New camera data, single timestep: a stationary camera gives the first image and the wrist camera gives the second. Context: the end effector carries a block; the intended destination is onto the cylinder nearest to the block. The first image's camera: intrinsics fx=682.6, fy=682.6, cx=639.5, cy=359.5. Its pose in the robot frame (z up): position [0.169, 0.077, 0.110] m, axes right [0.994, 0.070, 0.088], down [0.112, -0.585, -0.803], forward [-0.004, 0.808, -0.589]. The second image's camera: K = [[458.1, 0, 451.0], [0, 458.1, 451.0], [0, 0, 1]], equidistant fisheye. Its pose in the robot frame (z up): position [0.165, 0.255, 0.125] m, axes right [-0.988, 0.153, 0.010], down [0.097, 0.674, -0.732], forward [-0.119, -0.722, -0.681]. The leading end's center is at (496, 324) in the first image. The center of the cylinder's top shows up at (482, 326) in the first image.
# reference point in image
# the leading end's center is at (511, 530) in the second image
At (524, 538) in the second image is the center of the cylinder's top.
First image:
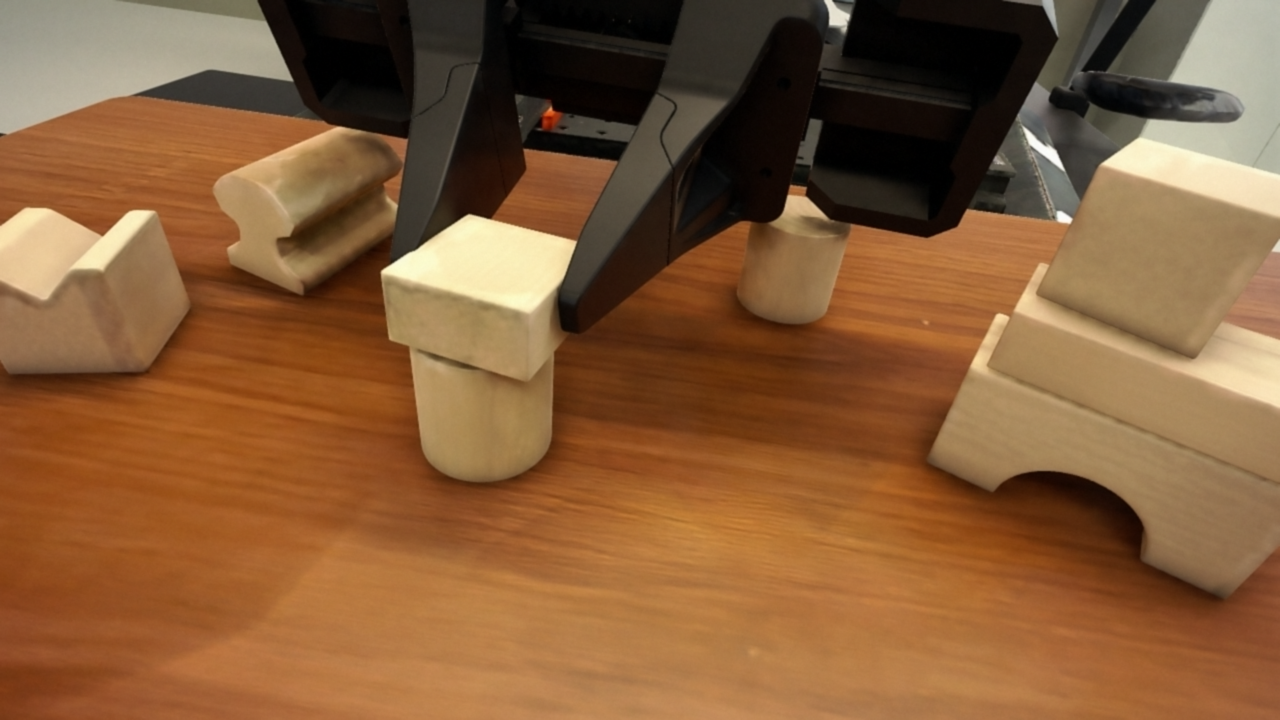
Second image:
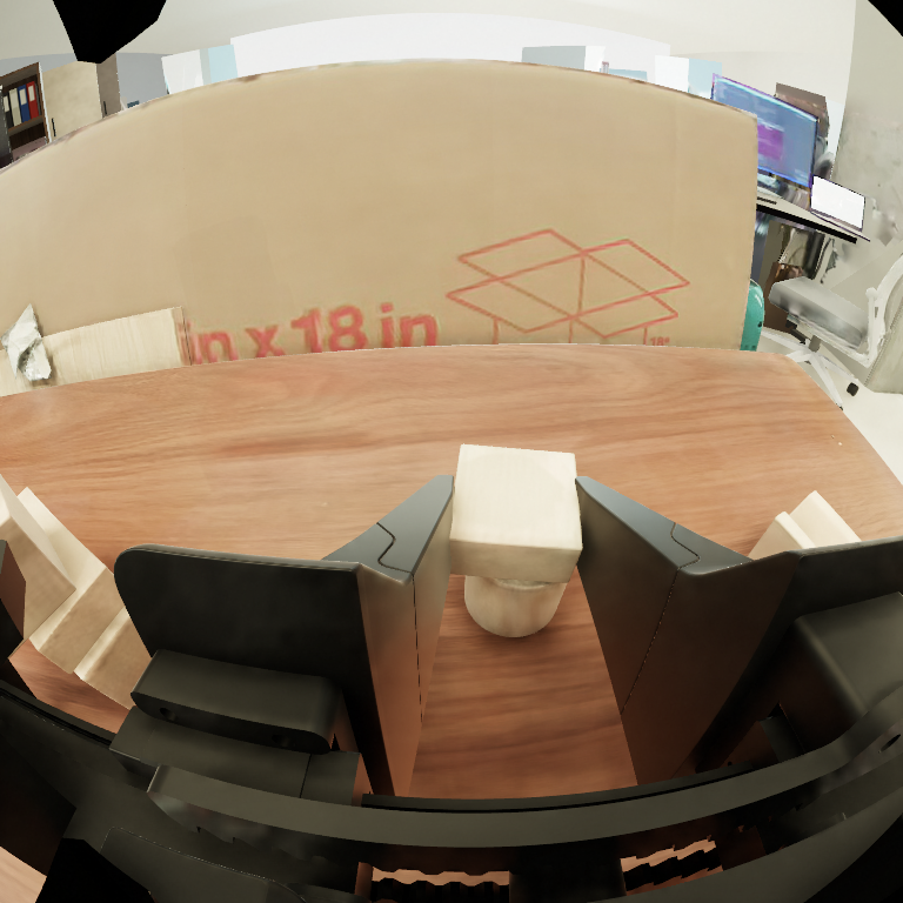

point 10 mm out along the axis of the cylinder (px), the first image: (480, 283)
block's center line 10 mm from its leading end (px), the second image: (515, 505)
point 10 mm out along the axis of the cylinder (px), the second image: (529, 513)
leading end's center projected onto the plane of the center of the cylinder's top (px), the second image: (510, 535)
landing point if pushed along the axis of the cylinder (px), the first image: (496, 332)
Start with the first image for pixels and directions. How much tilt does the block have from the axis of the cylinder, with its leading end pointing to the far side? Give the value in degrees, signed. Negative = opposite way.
-1.0
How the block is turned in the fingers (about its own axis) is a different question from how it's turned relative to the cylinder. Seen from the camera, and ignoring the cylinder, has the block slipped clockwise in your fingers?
Yes
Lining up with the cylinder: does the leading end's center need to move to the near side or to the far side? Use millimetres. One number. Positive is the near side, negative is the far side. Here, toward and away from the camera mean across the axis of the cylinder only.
-2.5
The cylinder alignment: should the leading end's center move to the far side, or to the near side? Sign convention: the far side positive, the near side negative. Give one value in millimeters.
2.5
